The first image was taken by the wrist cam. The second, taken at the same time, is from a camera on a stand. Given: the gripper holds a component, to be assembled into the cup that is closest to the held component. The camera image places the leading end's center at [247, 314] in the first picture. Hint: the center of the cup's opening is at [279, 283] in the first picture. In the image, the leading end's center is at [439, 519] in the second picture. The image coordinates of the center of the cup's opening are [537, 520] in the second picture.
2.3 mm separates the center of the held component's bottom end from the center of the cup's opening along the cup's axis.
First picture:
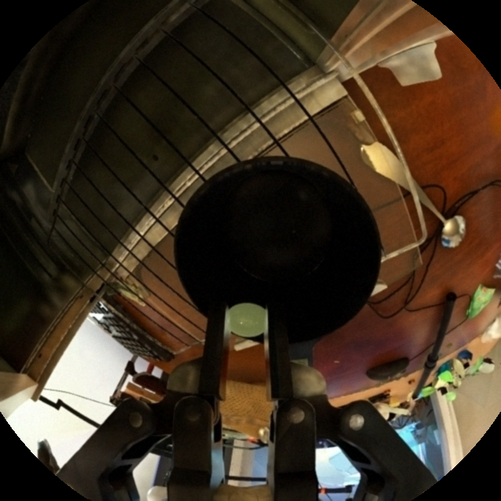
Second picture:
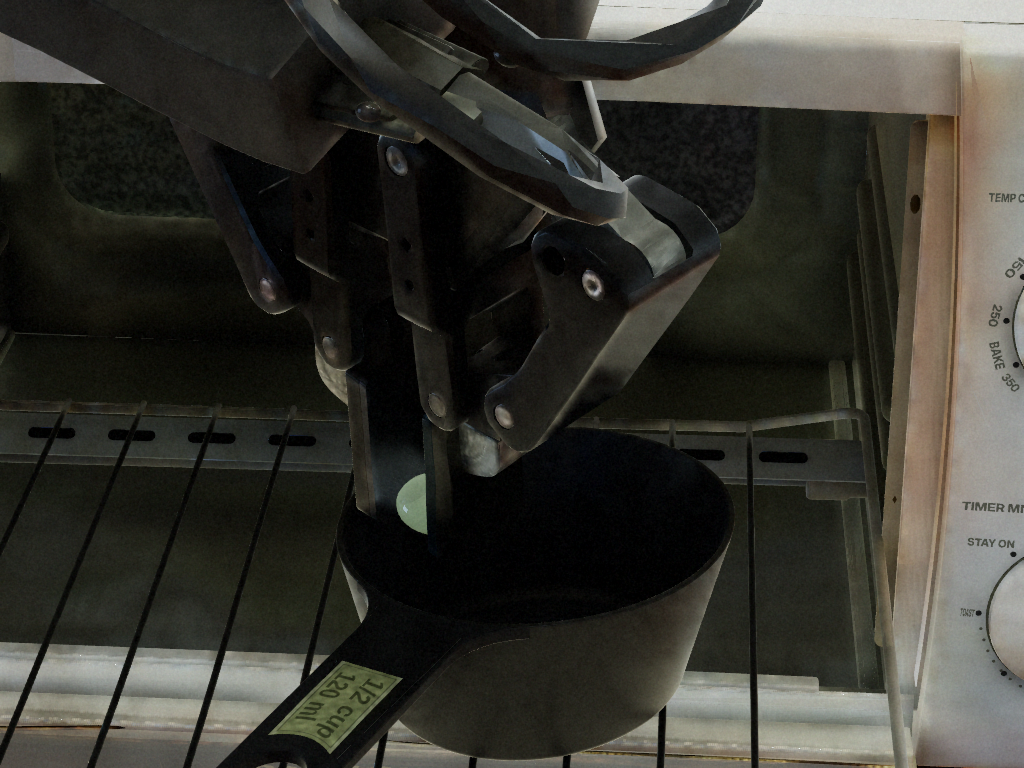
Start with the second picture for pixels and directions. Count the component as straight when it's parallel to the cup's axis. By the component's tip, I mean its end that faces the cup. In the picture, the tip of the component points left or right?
left
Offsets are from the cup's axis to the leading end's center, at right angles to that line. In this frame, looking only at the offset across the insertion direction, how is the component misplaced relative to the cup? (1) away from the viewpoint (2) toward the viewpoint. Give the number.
2
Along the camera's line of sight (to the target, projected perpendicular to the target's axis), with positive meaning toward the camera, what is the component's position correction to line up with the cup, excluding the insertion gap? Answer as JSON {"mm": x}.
{"mm": -4.0}
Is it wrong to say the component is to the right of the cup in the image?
Yes
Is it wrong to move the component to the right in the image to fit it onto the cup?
No
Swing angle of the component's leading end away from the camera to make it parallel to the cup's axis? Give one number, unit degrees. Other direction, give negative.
-3
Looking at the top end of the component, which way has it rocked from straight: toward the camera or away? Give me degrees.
Toward the camera, 3°
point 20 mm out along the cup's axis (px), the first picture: [279, 325]
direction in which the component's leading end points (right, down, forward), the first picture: [0.01, -0.54, 0.84]
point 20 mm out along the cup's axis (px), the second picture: [538, 436]
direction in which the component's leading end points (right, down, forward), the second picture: [-0.08, 0.88, 0.47]
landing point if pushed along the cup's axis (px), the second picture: [439, 529]
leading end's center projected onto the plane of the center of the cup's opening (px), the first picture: [248, 310]
